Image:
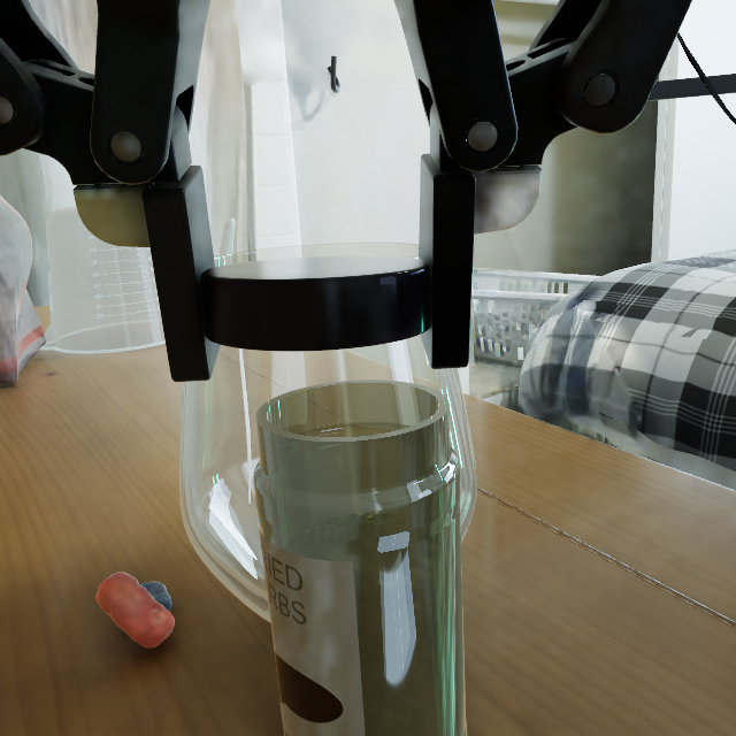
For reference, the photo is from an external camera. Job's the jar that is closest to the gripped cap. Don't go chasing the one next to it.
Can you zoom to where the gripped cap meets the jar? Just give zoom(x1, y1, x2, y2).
zoom(110, 150, 530, 570)
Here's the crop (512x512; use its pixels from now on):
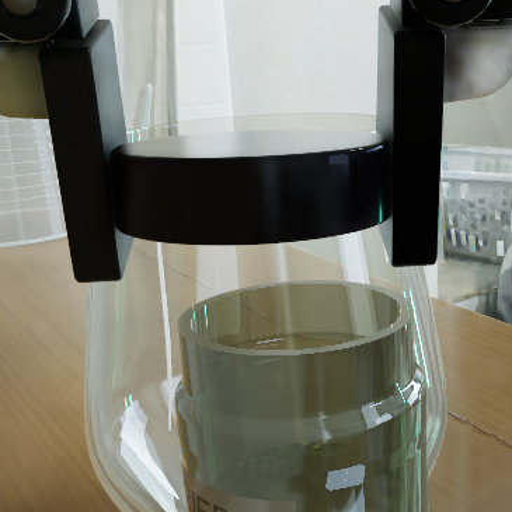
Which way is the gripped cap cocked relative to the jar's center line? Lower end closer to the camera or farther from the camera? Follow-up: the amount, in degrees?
closer, 1°
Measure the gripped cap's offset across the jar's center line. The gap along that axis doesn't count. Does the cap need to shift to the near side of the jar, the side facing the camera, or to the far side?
near
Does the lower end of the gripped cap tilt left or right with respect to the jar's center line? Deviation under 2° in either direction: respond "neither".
neither
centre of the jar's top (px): (295, 312)
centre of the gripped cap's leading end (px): (255, 216)
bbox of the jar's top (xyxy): [179, 280, 413, 355]
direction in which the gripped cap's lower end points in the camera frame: [0.03, 0.97, 0.24]
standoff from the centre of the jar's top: 16 mm
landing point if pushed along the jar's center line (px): (262, 311)
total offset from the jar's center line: 6 mm
